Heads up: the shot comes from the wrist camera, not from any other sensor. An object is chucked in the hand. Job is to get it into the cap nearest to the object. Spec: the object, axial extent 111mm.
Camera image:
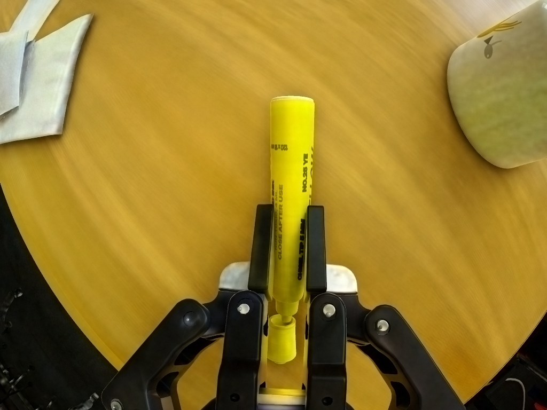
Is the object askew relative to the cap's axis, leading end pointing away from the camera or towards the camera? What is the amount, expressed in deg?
Away, 11 degrees
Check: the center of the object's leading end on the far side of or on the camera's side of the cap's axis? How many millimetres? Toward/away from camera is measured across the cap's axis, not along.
Camera's side, 5.2 mm
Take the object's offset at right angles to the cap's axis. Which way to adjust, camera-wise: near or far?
Far.
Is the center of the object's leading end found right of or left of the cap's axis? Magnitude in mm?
Right, 2.3 mm
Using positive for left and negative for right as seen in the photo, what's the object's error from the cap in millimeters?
-2.3 mm
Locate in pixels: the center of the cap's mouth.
[282, 320]
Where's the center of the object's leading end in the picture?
[286, 322]
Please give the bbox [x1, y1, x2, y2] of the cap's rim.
[270, 315, 293, 325]
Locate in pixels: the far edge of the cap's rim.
[282, 315]
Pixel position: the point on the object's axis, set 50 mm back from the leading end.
[289, 238]
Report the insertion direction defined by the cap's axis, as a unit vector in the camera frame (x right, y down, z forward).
[-0.02, 1.00, 0.06]
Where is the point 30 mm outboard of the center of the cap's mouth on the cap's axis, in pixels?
[284, 271]
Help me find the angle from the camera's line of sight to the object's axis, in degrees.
49 degrees
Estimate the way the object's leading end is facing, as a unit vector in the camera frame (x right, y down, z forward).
[-0.01, 0.97, 0.25]
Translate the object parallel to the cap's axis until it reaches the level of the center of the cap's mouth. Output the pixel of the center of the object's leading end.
[286, 324]
